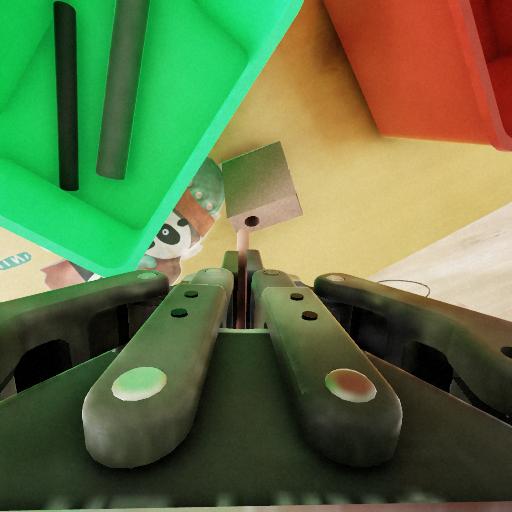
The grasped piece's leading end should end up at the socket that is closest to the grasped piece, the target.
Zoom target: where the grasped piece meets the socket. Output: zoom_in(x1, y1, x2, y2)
zoom_in(180, 190, 280, 290)
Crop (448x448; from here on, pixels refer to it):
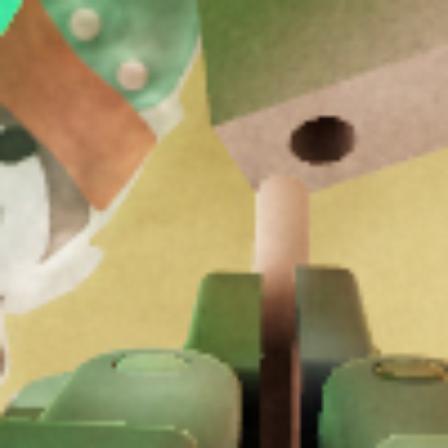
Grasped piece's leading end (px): (284, 185)
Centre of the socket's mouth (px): (323, 140)
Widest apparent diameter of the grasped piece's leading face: 52 px
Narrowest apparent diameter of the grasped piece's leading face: 35 px
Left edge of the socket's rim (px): (288, 146)
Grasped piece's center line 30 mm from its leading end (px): (276, 411)
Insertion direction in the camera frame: [-0.13, -0.80, 0.59]
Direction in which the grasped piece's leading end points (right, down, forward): [0.00, -0.78, 0.62]
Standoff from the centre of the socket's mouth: 6 mm
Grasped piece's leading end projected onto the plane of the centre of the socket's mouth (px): (278, 146)
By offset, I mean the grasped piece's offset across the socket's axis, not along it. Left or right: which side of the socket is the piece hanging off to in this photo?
left
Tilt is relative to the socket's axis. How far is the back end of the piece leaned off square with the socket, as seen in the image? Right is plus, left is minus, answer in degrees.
-7.2°
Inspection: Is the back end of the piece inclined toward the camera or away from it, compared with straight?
The back end is inclined 2.4° toward the camera.
